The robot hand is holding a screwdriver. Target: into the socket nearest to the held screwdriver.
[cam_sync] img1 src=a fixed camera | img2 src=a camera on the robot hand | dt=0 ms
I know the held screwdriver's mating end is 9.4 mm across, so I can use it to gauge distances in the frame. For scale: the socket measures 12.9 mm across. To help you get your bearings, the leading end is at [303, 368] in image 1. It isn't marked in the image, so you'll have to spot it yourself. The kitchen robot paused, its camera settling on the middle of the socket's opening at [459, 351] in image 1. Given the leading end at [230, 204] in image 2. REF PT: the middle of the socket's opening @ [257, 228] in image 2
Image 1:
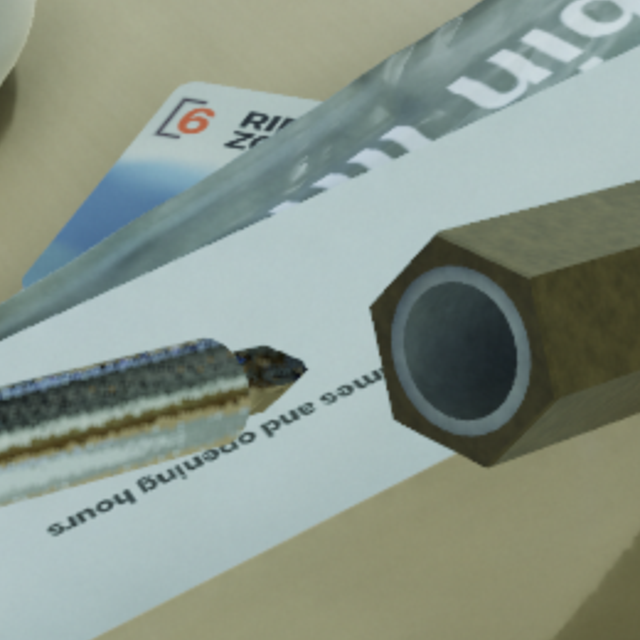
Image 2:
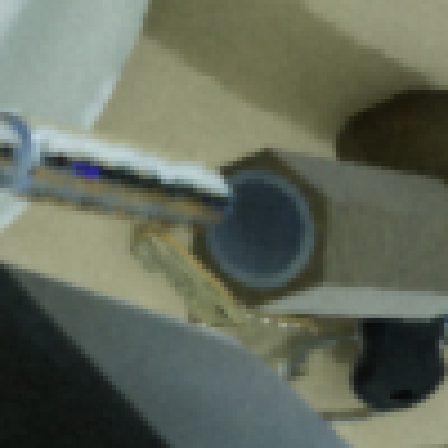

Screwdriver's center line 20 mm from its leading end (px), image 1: [139, 410]
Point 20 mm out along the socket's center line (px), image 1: [321, 393]
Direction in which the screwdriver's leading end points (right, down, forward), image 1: [0.72, -0.19, 0.67]
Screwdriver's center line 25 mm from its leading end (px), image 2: [140, 183]
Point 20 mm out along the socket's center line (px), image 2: [184, 219]
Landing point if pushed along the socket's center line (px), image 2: [289, 212]
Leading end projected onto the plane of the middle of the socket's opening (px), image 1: [416, 334]

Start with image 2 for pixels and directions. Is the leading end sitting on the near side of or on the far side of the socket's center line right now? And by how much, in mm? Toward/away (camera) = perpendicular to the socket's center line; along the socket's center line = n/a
4.4 mm to the near side

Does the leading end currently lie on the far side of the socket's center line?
No

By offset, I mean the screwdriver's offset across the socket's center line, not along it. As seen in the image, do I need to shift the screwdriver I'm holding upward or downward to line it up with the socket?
downward

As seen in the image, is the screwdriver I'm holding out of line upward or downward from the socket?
upward

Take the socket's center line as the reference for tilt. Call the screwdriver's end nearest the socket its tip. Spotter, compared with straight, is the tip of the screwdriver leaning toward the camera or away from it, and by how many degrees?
Away from the camera, 3°

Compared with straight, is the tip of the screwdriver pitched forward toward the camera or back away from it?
The tip is pitched back away from the camera.
